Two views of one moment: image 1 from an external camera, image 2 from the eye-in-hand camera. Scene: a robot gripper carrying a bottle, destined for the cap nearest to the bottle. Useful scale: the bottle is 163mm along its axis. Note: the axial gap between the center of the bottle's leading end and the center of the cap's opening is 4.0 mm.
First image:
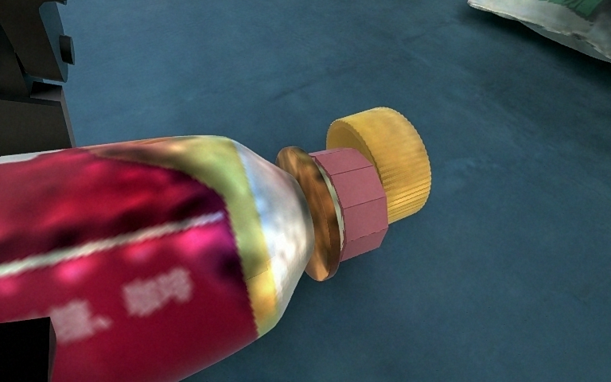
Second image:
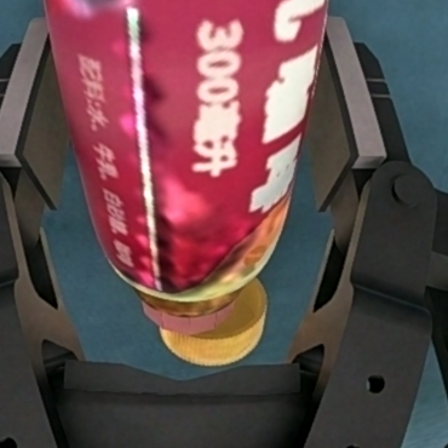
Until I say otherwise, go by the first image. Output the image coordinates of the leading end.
(352, 198)
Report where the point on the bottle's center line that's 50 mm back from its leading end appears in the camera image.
(175, 249)
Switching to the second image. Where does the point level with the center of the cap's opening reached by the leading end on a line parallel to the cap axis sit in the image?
(188, 300)
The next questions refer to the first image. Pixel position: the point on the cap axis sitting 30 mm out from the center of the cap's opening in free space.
(264, 207)
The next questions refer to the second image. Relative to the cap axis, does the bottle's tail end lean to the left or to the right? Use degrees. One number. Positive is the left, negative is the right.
-1
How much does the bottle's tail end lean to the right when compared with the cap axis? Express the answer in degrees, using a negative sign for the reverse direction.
1
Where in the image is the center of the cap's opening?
(212, 296)
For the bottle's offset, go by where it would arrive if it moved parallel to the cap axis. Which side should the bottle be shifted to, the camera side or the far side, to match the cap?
The far side, 2.1 mm.
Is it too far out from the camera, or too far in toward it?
Too far in toward the camera, 2.1 mm.
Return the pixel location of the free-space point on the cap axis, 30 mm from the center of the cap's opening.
(214, 229)
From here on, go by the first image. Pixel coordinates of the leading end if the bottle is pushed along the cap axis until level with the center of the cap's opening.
(363, 194)
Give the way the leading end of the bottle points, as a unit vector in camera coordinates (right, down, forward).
[0.91, -0.23, 0.35]
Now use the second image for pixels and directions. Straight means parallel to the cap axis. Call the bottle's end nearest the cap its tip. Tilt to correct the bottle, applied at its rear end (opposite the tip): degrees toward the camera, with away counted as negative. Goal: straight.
-11°
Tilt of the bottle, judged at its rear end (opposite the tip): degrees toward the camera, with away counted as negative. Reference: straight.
11°
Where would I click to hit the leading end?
(188, 293)
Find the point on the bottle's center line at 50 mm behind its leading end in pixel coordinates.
(187, 184)
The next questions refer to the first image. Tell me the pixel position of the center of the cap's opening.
(350, 176)
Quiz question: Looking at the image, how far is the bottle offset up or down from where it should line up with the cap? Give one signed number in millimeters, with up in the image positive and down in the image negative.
-6.9 mm
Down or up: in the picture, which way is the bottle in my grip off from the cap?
down
